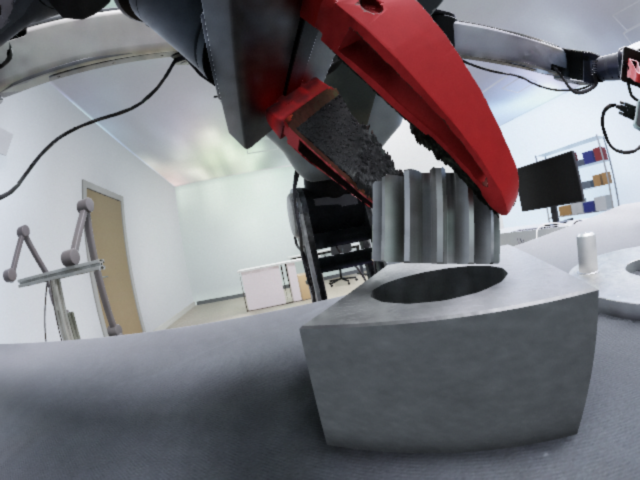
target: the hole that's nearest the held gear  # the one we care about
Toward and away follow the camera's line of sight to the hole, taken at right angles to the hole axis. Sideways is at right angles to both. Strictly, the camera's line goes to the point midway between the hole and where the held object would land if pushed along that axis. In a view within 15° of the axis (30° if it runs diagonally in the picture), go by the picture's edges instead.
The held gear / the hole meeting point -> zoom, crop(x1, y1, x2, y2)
crop(280, 140, 540, 400)
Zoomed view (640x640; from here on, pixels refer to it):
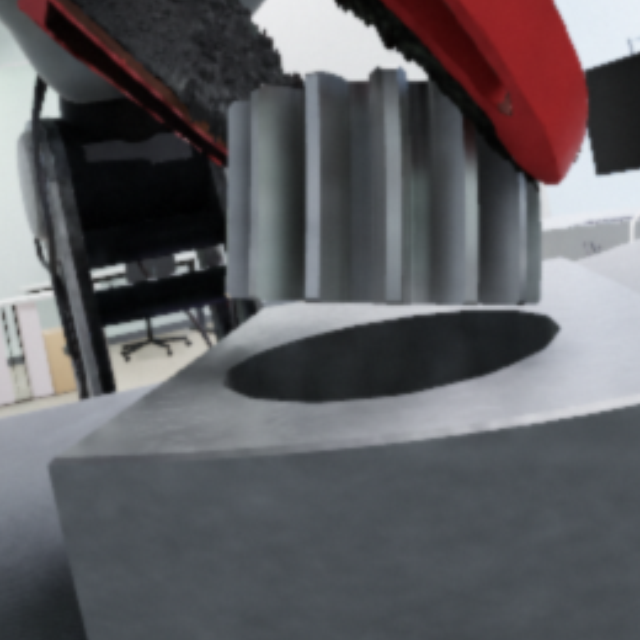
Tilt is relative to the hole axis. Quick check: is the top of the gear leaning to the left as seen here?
No.
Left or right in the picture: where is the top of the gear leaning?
Right
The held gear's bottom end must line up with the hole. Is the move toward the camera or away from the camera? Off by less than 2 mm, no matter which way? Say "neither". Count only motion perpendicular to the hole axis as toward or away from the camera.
neither
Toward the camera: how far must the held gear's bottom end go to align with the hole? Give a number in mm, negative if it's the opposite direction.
-0.3
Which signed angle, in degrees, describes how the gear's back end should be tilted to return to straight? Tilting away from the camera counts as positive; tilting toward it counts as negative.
-7°
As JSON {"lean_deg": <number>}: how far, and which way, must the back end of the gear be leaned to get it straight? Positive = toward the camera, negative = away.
{"lean_deg": 7}
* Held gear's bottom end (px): [382, 301]
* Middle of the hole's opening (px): [390, 348]
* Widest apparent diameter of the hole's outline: 341 px
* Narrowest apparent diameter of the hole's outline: 77 px
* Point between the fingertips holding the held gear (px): [413, 188]
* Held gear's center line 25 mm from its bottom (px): [381, 115]
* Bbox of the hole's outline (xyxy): [224, 309, 560, 401]
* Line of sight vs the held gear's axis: 89 deg
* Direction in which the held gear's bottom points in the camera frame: [-0.03, 1.00, -0.05]
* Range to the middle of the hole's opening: 9.5 cm
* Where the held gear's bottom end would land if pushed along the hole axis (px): [389, 349]
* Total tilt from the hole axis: 13 deg
